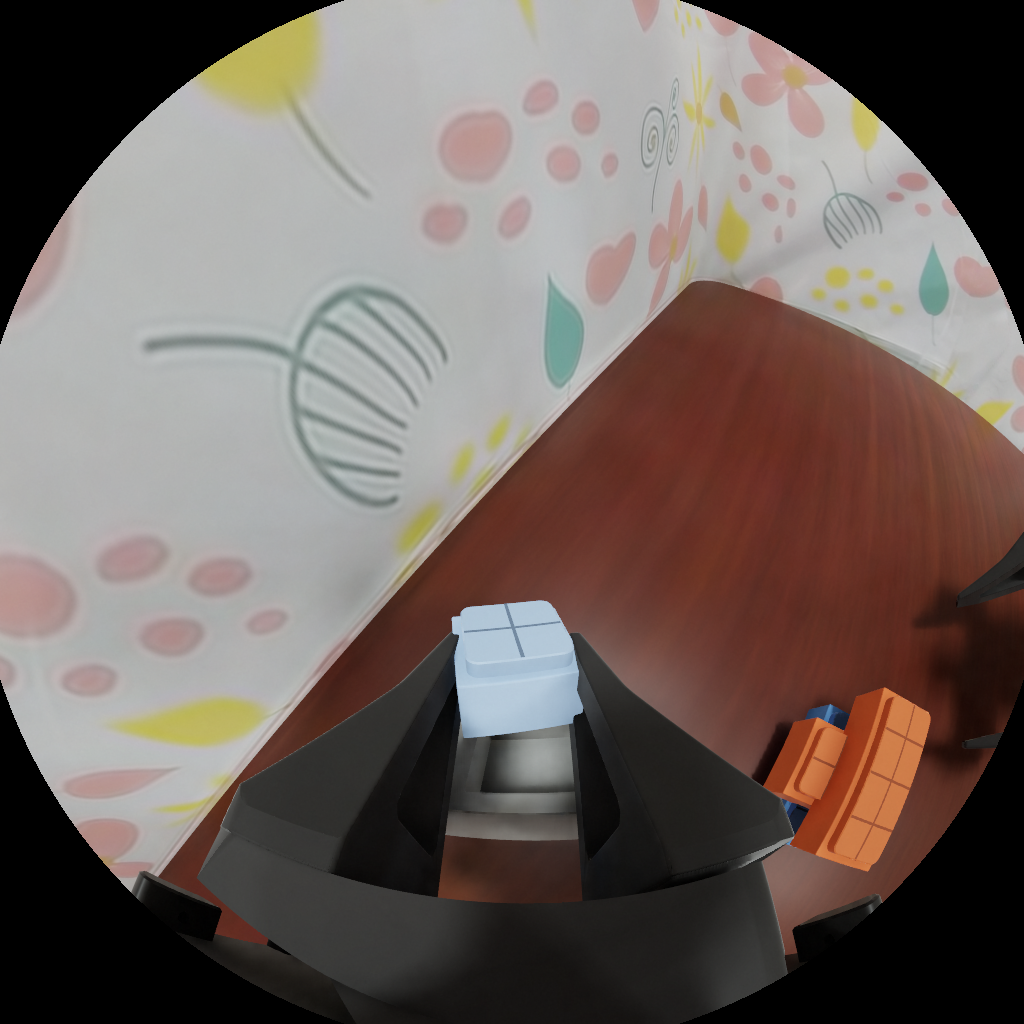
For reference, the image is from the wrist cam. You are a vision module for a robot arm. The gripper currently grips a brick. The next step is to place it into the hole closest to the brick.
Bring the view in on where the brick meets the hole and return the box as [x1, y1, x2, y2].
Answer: [360, 580, 610, 830]
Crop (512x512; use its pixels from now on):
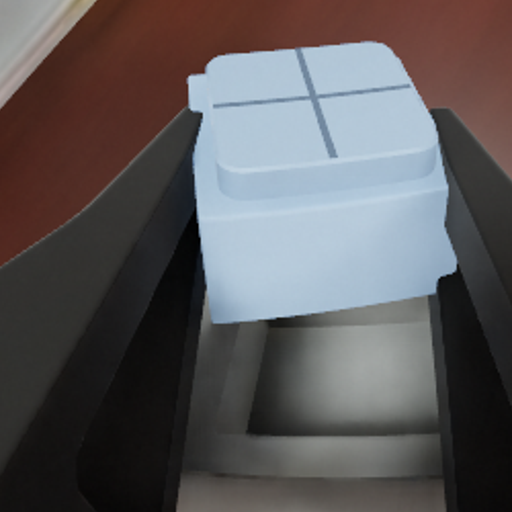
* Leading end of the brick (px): [314, 231]
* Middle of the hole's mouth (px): [335, 350]
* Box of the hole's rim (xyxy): [212, 269, 443, 433]
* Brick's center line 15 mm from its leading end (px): [313, 152]
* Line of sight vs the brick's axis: 45.9°
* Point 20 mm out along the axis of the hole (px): [312, 268]
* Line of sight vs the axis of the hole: 37.5°
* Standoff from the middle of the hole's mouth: 20.7 mm
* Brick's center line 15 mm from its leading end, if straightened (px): [294, 153]
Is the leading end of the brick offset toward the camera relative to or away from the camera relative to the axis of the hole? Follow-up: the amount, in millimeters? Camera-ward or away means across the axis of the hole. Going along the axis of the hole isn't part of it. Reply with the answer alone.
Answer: 6.7 mm away
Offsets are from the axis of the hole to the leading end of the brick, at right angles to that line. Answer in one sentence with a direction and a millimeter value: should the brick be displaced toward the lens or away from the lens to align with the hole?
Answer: It should be displaced 6.7 mm toward the lens.
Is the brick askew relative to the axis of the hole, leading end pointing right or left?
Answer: Left
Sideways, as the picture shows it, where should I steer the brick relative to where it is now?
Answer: Further left
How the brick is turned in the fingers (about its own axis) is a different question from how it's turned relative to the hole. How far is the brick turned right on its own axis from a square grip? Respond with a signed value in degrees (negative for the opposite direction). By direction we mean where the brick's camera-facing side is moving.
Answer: 11.8
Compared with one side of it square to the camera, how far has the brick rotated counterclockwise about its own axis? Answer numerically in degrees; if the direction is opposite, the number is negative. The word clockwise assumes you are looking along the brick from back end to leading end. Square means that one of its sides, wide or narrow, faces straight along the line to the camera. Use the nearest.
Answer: 10.1
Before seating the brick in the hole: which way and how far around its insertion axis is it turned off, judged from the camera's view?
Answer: counterclockwise 16.7°
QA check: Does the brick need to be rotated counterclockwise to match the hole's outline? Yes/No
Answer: No
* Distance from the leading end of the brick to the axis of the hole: 6.9 mm
